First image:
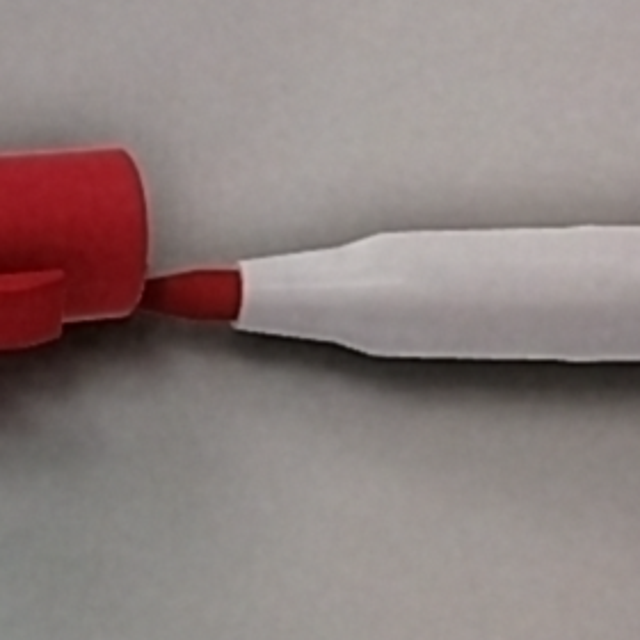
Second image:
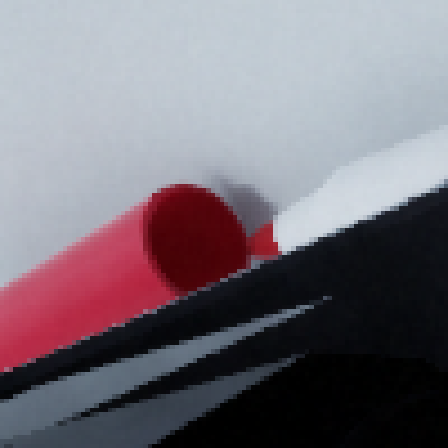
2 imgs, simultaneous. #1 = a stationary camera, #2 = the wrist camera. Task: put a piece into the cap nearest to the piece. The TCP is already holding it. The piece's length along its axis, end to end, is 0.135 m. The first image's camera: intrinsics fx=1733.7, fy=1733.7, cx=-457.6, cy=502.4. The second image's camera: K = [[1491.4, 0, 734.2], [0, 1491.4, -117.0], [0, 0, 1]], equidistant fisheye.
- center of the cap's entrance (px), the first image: (124, 231)
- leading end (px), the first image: (130, 295)
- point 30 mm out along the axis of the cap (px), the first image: (600, 192)
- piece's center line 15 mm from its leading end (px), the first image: (371, 294)
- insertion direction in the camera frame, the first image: [-1.00, 0.07, 0.05]
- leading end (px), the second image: (250, 248)
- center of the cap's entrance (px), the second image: (197, 243)
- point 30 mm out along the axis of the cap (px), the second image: (420, 112)
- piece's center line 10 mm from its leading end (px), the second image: (320, 226)
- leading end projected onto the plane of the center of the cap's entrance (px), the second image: (245, 251)
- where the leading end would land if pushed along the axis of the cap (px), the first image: (117, 296)
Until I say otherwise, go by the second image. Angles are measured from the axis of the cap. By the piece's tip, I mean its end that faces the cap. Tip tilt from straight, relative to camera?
3° away from the camera.
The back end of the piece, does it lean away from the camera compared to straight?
No
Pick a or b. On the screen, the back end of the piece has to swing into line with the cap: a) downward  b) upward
b
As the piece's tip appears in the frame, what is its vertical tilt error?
Tip tilted up
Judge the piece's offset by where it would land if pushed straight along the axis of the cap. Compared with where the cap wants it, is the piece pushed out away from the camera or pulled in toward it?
Pushed out
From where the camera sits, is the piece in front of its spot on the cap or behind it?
behind
